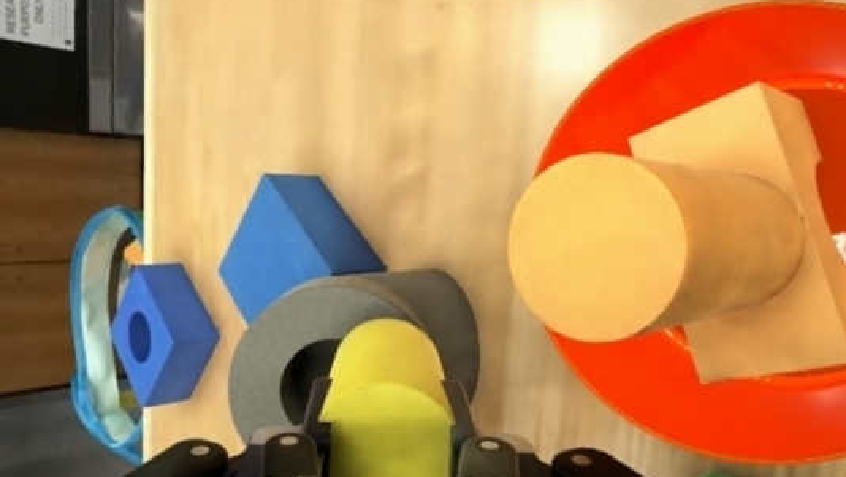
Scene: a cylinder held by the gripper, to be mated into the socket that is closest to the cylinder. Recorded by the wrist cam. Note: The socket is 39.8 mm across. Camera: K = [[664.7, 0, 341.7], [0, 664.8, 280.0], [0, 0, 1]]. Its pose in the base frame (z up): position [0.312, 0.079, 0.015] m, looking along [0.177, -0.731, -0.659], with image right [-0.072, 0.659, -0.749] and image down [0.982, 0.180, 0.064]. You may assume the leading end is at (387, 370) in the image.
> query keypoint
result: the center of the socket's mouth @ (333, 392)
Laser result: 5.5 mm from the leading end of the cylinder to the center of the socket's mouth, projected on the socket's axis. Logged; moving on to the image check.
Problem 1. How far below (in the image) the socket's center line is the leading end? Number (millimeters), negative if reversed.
-9.6
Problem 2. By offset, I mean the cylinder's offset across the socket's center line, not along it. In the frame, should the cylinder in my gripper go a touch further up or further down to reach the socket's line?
down
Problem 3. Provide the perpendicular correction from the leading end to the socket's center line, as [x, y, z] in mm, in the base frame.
[11.1, -12.9, 13.8]
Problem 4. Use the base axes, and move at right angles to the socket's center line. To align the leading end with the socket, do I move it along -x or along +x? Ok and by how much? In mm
11.1 mm +x
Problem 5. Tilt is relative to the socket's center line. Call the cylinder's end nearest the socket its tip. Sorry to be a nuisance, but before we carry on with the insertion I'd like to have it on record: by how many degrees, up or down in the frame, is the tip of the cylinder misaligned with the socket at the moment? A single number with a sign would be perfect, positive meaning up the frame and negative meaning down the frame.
+3°
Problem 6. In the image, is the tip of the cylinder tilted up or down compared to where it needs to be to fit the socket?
up
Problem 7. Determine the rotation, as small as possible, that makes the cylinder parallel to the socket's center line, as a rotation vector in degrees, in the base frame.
[0, -2, 2]
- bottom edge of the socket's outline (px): (333, 444)
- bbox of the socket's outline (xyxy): [280, 339, 386, 444]
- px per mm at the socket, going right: 2.7
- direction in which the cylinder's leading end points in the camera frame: [0.07, -0.15, 0.99]
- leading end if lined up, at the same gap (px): (332, 396)
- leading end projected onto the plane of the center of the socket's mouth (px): (387, 367)
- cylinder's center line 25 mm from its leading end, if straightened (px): (387, 388)
